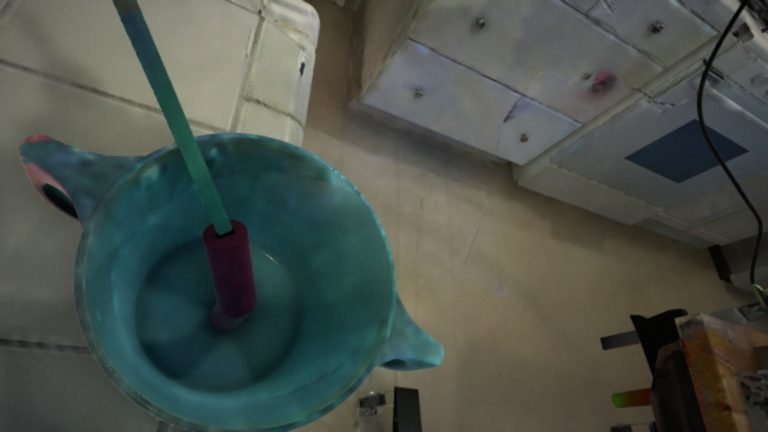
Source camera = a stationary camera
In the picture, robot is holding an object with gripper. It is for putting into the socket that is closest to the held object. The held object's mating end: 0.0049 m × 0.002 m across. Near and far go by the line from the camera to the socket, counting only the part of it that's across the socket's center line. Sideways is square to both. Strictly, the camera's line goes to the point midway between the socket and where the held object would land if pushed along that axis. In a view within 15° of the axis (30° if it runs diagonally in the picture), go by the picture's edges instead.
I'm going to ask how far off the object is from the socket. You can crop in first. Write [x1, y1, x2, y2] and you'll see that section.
[150, 140, 270, 260]
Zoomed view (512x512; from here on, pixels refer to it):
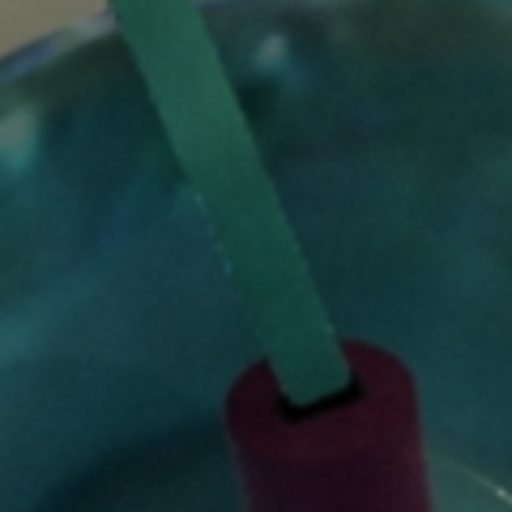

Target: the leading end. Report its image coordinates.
(321, 392)

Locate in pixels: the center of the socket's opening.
(321, 398)

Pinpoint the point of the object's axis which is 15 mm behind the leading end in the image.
(250, 227)

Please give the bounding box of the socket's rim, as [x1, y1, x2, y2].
[275, 373, 366, 423]

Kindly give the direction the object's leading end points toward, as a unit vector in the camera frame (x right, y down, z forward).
[0.12, 0.80, 0.58]

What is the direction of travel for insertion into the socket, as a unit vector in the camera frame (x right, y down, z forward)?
[-0.11, 0.76, 0.64]

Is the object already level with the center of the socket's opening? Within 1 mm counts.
Yes

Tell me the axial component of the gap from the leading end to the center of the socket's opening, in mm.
0.6

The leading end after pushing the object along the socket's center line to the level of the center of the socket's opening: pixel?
(323, 399)

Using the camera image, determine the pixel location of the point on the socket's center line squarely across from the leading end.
(319, 391)

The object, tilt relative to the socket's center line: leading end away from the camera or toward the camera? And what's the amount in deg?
9 degrees toward

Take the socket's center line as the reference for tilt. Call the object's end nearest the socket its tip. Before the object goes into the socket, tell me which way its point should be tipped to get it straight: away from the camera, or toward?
Away

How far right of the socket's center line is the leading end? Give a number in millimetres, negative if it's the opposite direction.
0.1

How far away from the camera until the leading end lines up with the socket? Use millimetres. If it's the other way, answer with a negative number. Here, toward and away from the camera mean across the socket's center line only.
0.1

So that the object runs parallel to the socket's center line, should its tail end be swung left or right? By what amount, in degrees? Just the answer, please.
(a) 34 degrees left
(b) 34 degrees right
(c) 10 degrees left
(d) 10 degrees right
d

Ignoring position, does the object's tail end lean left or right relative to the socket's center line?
Left

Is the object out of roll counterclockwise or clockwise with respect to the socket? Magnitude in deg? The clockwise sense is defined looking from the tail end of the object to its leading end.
4 degrees clockwise

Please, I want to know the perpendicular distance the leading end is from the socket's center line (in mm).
0.2
